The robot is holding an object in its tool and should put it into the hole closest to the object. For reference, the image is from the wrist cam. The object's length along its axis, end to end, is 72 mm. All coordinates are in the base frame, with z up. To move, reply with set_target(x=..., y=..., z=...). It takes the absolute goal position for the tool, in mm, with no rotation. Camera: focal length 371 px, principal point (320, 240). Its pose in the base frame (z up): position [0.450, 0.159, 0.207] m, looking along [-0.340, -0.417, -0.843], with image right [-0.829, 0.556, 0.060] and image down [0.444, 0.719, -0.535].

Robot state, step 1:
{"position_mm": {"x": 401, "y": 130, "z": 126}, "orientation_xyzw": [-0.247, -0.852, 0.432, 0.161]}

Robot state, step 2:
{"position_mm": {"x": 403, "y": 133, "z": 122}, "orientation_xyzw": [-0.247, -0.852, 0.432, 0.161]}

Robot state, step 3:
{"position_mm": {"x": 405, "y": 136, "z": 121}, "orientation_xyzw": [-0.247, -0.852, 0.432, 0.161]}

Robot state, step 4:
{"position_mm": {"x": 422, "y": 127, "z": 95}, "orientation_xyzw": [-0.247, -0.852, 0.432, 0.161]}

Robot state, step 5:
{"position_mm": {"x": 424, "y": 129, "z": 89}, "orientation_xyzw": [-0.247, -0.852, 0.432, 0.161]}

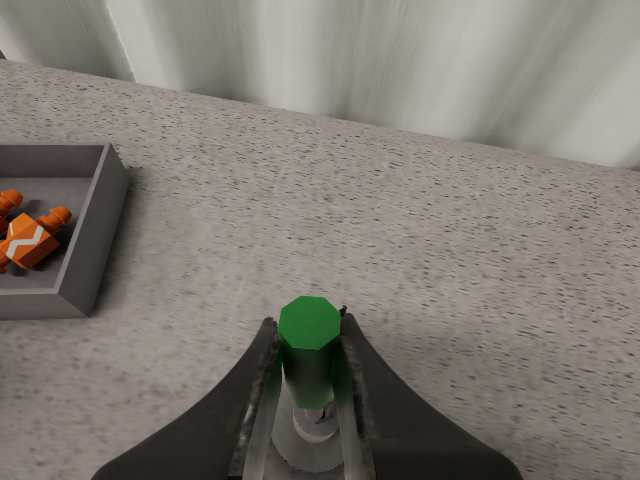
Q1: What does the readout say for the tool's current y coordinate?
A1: 129 mm
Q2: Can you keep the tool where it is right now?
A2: set_target(x=424, y=129, z=89)
